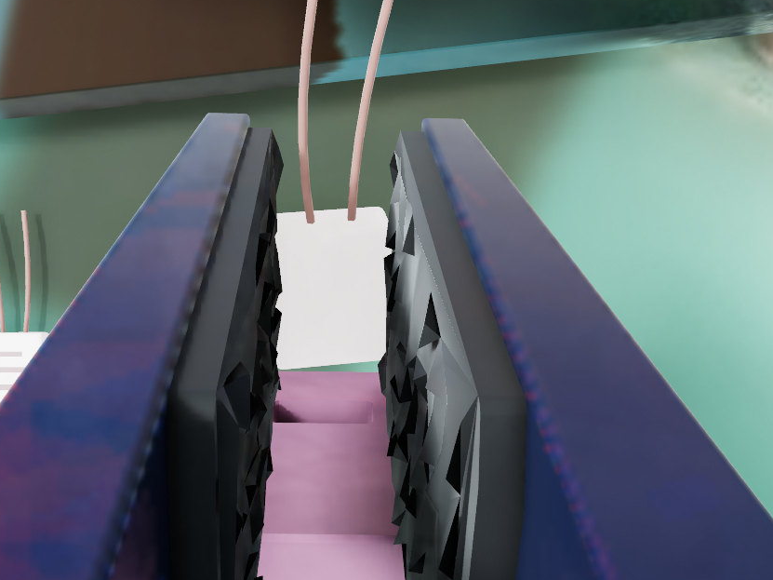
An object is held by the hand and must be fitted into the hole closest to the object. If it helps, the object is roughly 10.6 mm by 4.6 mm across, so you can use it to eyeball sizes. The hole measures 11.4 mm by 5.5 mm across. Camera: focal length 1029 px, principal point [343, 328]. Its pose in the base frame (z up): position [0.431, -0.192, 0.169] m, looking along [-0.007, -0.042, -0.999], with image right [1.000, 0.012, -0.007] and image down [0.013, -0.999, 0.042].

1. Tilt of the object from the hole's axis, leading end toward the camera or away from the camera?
away
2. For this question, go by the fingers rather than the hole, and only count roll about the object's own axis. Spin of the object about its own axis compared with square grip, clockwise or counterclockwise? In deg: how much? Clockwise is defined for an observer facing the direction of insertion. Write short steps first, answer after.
Across its leading end, its midline runs from [273, 359] to [381, 349]
Square in the fingers, that would run from [272, 353] to [382, 354]
So it's rolled about 10° counterclockwise
=> 10 degrees counterclockwise
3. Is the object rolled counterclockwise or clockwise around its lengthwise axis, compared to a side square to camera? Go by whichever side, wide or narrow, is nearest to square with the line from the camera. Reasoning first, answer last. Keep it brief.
Across its leading end, its midline runs from [273, 359] to [381, 349]
Square to the camera, that would run from [272, 352] to [382, 355]
So it's rolled about 11° counterclockwise
=> counterclockwise
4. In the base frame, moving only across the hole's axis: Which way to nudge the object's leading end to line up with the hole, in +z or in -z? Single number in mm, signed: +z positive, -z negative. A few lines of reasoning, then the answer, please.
Move right ≈ -0.5 mm, along [1.00, 0.01, -0.02]
Move away from the camera ≈ 12.8 mm, along [-0.03, 0.36, -0.93]
z: -0.5 × -0.02 + 12.8 × -0.93 = -11.9 mm
=> -11.9
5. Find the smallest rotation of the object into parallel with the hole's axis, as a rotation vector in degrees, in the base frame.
[-10, 0, 1]
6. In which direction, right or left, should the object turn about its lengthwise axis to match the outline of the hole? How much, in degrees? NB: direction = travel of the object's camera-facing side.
12 degrees left
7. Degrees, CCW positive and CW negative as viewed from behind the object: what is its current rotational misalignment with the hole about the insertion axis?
12°
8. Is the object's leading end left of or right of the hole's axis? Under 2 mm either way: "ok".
ok
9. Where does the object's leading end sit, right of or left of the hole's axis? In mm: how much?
0.5 mm right
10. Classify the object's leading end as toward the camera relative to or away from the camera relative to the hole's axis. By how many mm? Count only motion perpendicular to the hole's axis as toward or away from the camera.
12.8 mm toward
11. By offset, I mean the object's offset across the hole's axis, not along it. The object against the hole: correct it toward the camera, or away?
away
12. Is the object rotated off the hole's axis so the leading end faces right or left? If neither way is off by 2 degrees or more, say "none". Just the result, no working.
none
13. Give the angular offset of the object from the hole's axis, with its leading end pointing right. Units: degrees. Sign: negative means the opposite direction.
-1
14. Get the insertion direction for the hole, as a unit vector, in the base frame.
[0.00, -0.93, -0.36]
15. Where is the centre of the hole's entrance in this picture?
[322, 411]
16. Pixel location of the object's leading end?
[327, 354]
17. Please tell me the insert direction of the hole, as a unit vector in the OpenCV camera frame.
[-0.01, 0.92, 0.40]
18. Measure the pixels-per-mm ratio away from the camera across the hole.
4.2
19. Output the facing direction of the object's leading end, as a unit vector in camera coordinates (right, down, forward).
[-0.02, 0.83, 0.56]
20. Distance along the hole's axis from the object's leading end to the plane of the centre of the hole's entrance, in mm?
13.1 mm
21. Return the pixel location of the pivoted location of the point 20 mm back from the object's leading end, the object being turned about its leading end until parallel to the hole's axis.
[328, 149]
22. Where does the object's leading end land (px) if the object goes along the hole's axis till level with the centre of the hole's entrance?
[327, 471]
